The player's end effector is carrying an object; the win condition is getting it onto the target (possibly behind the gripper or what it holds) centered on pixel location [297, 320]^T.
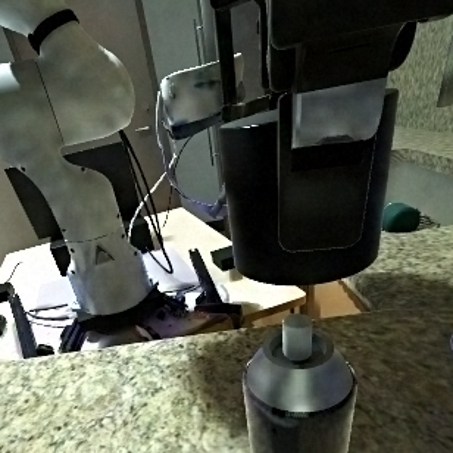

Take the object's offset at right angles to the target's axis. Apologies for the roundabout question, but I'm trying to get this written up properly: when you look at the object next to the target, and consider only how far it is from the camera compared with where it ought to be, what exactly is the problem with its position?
It's too far from the camera

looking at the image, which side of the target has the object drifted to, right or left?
right
